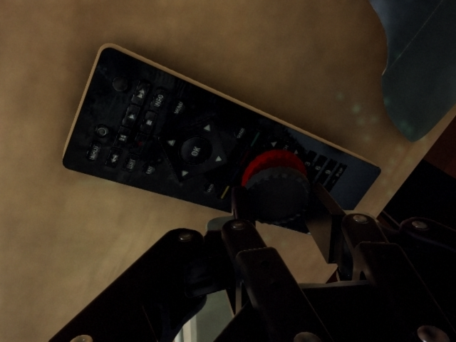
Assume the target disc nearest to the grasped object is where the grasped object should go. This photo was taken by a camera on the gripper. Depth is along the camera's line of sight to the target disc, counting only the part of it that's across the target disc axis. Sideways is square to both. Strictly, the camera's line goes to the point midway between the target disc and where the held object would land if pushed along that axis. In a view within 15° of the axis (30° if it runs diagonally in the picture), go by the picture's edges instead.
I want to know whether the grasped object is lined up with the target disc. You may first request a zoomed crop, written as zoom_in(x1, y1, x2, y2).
zoom_in(210, 120, 330, 240)
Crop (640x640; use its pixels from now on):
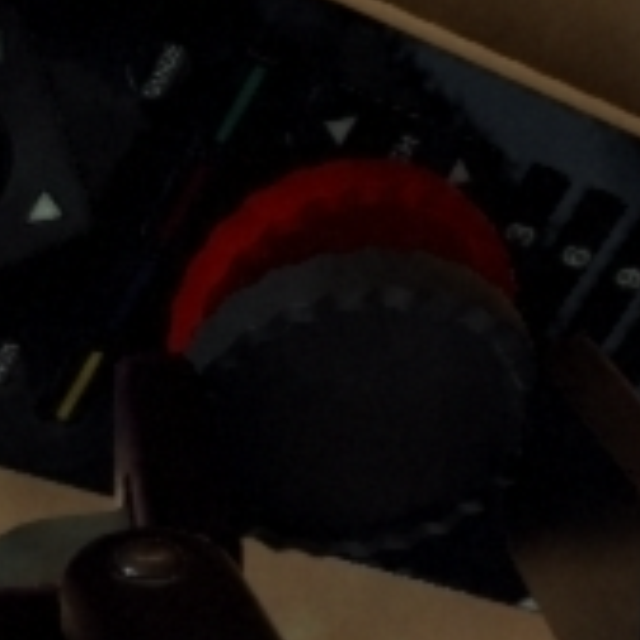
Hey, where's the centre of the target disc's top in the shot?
(356,341)
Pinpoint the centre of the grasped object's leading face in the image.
(349,385)
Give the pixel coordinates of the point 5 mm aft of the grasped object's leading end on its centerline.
(359,423)
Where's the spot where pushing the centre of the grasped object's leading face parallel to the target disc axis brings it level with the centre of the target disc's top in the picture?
(325,352)
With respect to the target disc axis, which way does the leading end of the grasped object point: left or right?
Right
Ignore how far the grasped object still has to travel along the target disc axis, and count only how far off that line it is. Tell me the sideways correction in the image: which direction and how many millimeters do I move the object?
Right, 3 mm
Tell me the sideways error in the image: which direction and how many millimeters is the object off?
Left, 3 mm
